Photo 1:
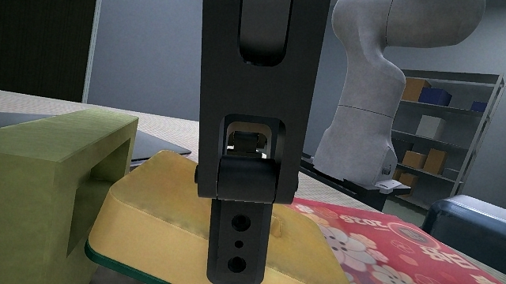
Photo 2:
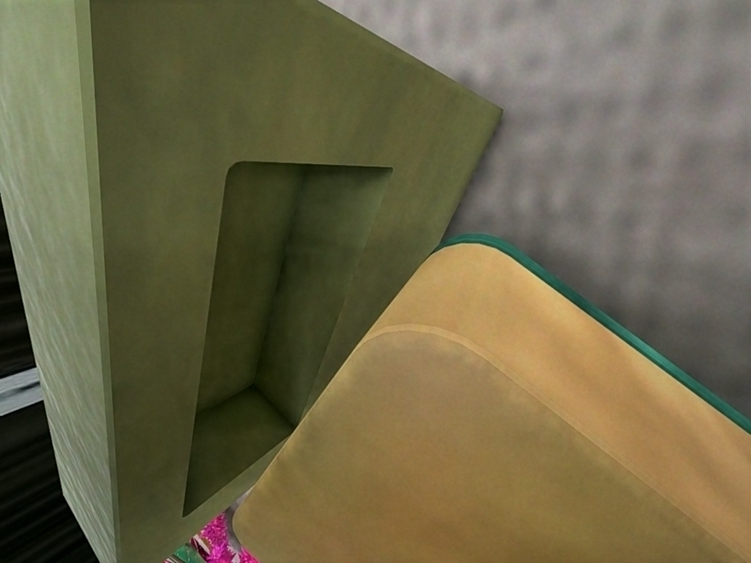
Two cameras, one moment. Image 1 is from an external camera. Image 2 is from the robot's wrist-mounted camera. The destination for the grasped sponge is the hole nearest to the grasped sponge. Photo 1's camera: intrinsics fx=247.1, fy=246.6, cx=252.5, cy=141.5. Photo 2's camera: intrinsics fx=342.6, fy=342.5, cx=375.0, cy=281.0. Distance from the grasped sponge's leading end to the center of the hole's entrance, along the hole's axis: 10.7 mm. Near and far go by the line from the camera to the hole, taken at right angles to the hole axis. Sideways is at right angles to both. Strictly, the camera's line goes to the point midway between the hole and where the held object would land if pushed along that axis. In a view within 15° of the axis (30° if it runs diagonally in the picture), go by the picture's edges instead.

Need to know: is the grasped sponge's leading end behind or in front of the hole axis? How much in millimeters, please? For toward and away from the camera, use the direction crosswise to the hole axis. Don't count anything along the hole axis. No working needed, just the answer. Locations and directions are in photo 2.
behind, 0.1 mm
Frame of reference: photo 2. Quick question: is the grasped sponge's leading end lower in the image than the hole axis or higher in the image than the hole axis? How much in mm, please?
higher, 1.1 mm
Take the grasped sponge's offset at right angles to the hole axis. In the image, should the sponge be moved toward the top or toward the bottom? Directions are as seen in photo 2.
Bottom
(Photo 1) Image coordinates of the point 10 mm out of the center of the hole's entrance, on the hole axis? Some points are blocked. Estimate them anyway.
(129, 184)
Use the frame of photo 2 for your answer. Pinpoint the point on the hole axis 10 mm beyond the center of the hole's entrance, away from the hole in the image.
(316, 395)
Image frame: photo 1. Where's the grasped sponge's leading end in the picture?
(130, 186)
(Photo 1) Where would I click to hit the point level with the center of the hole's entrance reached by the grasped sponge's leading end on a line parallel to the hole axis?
(107, 183)
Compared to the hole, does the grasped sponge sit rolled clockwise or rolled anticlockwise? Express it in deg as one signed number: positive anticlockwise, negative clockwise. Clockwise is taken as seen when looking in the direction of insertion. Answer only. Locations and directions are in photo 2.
3
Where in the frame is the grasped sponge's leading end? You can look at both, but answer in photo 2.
(324, 393)
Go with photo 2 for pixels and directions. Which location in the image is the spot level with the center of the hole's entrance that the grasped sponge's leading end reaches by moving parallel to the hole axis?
(283, 354)
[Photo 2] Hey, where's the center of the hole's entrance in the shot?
(278, 359)
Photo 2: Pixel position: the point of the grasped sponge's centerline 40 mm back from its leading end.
(517, 549)
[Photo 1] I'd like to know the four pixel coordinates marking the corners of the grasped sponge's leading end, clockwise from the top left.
(106, 186), (162, 147), (144, 186), (79, 248)
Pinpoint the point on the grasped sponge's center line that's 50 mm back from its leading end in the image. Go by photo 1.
(220, 227)
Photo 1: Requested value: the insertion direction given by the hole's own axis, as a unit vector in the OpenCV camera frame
[-0.94, -0.20, -0.27]
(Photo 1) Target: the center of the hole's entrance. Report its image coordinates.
(107, 181)
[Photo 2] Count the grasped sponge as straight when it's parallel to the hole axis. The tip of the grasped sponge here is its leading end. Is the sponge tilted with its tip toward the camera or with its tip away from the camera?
It's tilted 16° with its tip toward the camera.
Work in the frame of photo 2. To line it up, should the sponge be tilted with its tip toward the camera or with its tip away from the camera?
Tilt it 16° with its tip away from the camera.
